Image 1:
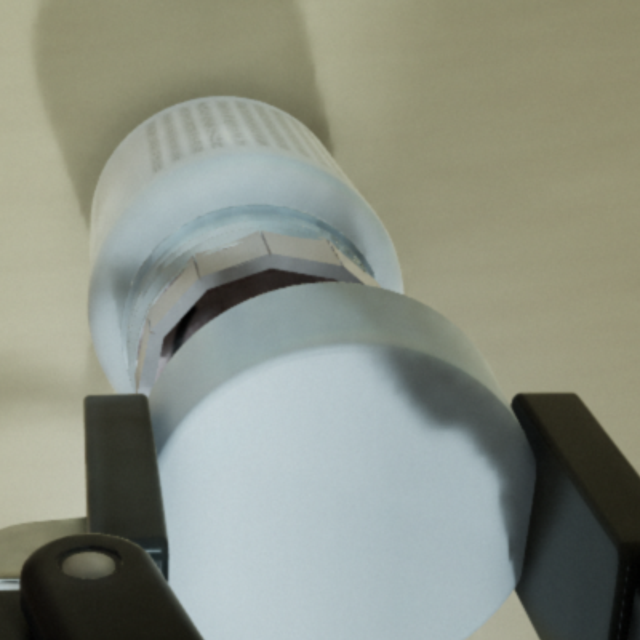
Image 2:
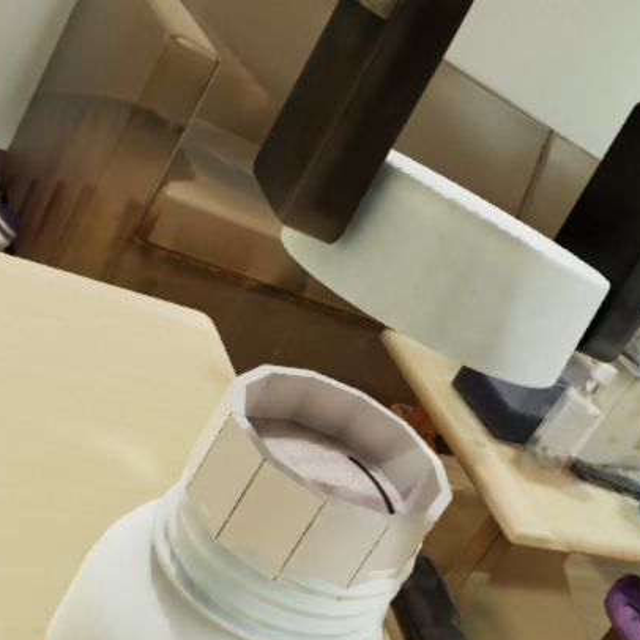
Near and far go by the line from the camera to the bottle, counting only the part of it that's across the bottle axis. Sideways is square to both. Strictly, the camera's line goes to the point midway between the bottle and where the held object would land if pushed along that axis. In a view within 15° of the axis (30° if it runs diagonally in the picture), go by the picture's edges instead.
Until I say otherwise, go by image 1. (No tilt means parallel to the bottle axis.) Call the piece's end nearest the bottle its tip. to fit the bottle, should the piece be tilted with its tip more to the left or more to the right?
left

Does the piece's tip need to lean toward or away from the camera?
It needs to lean away from the camera.

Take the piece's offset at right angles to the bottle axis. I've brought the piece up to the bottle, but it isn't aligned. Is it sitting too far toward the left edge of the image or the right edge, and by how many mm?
The right edge, 2.5 mm
